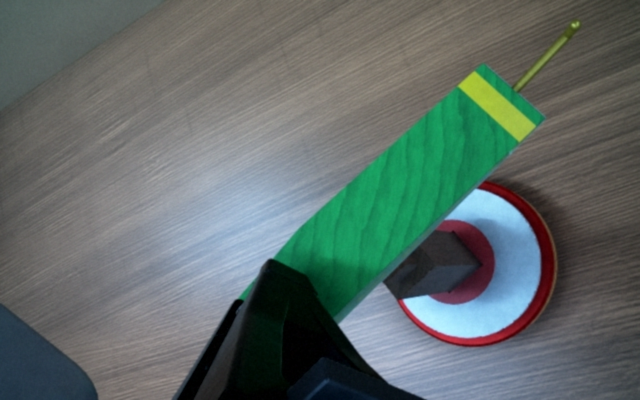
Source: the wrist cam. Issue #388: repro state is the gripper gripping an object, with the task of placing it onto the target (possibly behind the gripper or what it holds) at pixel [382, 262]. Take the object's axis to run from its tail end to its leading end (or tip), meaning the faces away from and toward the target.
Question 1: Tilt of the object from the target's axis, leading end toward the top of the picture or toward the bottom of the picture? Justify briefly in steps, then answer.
Leading end at (352, 262)
30 mm back along its center line: (320, 281)
If it were straight, that would be at (314, 262)
The difference has a component of 19.1 px toward the bottom of the picture
At about 2.88 px/mm, that's 19.1 / 2.88 = 6.6 mm
Its tail end leans asin(6.6 / 30) = 13° that way, so its leading end points toward the top of the picture
So: Up
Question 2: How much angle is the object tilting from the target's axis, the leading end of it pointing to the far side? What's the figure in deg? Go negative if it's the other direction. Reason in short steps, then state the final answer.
Leading end at (352, 262)
30 mm back along its center line: (320, 281)
If it were straight, that would be at (314, 262)
The difference has a component of 4.4 px to the near side
At about 2.48 px/mm, that's 4.4 / 2.48 = 1.8 mm
Its tail end leans asin(1.8 / 30) = 3° that way, so its leading end points to the far side
So: 3
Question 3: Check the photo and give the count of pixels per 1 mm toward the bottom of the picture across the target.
2.2
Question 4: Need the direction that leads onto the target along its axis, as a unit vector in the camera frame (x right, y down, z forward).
[0.49, 0.10, 0.86]
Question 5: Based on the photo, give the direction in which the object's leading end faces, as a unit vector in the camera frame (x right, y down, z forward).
[0.43, -0.12, 0.90]
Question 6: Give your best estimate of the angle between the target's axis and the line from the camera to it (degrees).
23
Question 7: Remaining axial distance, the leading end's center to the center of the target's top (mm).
34.5 mm
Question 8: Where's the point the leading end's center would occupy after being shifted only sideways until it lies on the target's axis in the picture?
(348, 262)
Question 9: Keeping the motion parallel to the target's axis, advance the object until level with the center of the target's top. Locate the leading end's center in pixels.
(386, 262)
